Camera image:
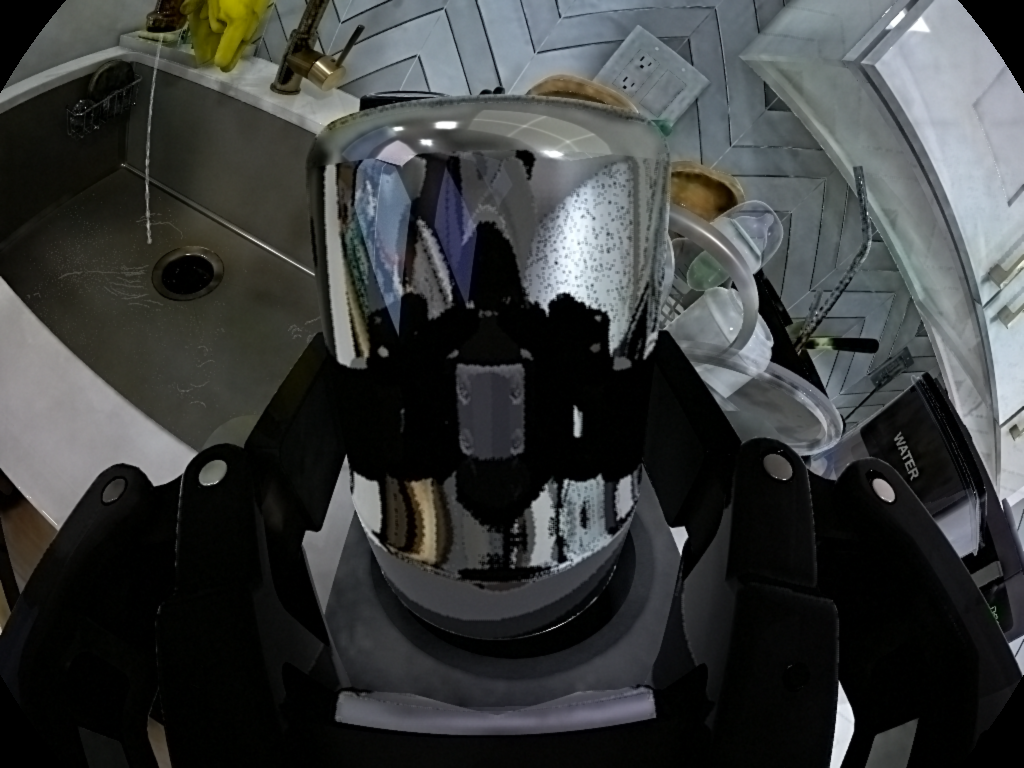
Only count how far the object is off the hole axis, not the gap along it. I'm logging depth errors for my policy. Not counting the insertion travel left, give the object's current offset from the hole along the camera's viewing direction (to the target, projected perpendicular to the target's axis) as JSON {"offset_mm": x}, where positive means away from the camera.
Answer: {"offset_mm": 0.8}
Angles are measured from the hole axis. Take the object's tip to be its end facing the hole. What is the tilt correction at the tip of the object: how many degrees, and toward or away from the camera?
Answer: 3° toward the camera
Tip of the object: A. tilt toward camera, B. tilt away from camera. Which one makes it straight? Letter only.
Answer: A
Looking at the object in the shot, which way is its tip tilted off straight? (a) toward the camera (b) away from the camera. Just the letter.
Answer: b
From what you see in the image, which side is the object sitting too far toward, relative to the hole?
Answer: The left
